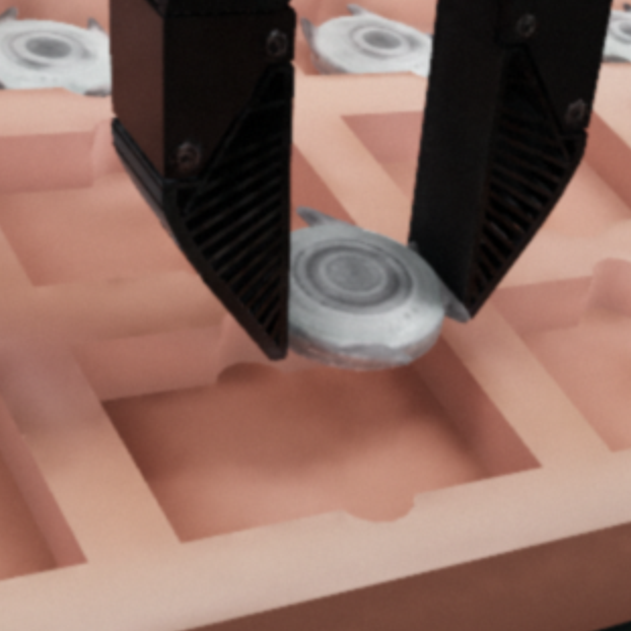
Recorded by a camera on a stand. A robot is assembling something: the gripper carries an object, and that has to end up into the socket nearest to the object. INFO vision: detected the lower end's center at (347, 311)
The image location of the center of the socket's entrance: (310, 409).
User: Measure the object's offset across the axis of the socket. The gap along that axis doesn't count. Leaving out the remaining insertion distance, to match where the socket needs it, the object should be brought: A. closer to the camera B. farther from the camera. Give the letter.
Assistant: A
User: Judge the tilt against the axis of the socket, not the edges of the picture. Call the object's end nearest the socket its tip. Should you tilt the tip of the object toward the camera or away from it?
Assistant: toward
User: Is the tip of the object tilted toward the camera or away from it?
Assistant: away
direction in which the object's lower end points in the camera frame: [-0.26, 0.65, 0.72]
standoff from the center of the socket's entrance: 9.7 mm
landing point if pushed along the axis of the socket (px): (341, 346)
